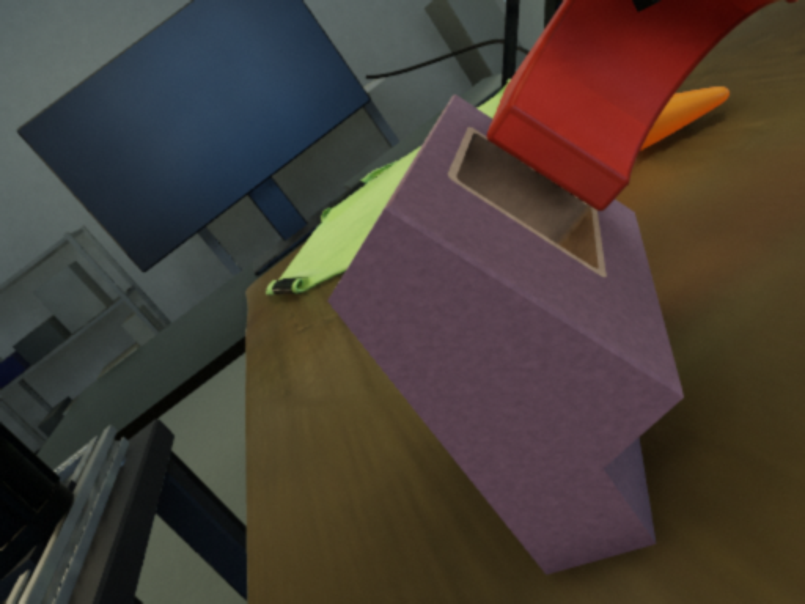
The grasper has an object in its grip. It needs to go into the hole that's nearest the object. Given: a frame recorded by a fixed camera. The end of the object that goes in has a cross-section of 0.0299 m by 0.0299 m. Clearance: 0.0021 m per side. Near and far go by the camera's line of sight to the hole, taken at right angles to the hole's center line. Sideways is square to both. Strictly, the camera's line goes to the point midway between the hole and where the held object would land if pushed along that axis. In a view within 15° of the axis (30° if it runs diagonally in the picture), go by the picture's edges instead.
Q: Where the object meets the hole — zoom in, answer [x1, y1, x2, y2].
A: [380, 0, 800, 420]
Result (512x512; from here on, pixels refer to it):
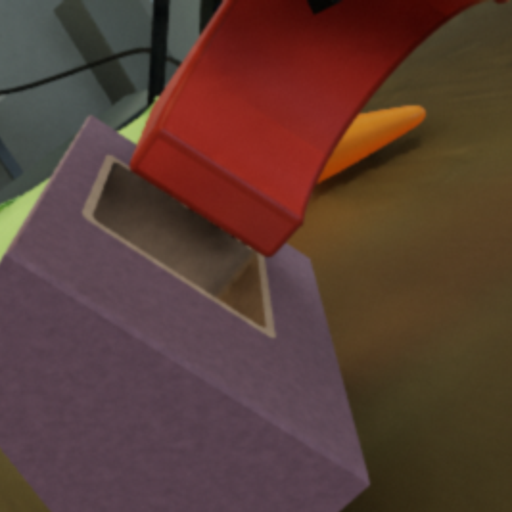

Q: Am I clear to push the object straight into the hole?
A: Not yet. Tilt the object's back end 9° to the far side, pivoting on its leading end. Shift the object 3 mm right and 10 mm to the near side. Then push it straight in.

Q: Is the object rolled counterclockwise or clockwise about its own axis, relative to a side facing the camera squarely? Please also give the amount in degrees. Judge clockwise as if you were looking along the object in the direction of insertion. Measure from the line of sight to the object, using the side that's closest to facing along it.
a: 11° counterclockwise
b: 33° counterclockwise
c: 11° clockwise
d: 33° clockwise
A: a

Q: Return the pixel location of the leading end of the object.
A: (205, 181)

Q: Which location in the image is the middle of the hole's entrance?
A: (183, 237)

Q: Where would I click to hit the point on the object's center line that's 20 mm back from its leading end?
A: (276, 90)

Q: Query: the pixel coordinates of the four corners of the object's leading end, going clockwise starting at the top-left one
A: (150, 109), (274, 190), (269, 263), (124, 171)

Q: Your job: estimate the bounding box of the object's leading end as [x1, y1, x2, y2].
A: [124, 109, 274, 263]

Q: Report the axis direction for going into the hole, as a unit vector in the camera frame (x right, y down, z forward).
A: [-0.49, 0.70, 0.52]

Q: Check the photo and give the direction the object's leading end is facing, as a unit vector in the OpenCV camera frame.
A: [-0.45, 0.62, 0.64]

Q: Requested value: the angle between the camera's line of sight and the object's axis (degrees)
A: 68°

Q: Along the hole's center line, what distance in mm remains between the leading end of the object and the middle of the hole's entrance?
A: 8 mm

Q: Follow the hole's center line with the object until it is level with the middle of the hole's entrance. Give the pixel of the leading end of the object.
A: (180, 215)
